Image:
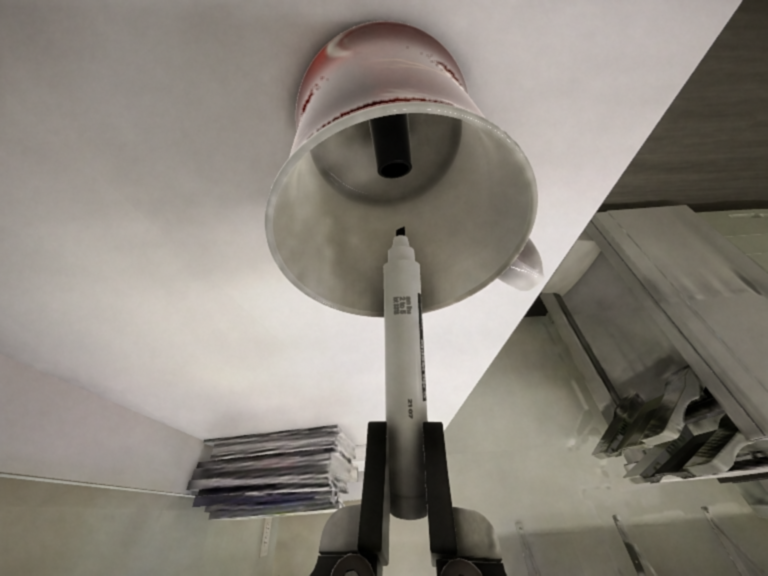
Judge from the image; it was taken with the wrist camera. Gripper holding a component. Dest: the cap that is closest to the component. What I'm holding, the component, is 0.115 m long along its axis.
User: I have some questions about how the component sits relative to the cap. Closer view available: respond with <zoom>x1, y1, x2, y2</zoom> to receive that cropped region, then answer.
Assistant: <zoom>320, 120, 480, 280</zoom>
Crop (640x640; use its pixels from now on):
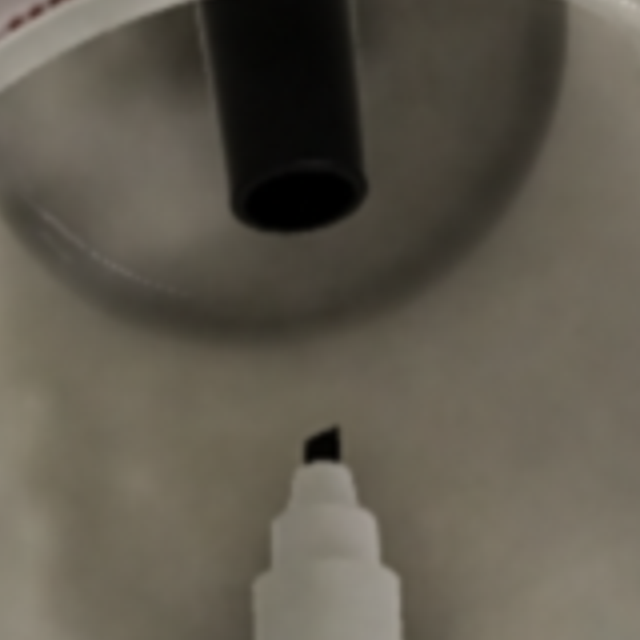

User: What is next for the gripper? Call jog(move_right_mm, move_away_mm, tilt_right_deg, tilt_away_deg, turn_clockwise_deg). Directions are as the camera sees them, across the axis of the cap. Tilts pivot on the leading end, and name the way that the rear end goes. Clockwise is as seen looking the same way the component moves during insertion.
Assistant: jog(0.0, -3.9, 4, 9, 0)
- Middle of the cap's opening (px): (299, 199)
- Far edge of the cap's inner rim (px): (302, 227)
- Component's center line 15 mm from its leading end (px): (329, 547)
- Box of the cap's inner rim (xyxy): [244, 168, 355, 228]
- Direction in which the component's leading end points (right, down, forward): [-0.01, -0.96, 0.27]
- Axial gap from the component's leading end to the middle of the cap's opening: 27.1 mm
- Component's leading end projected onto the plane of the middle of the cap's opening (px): (301, 216)
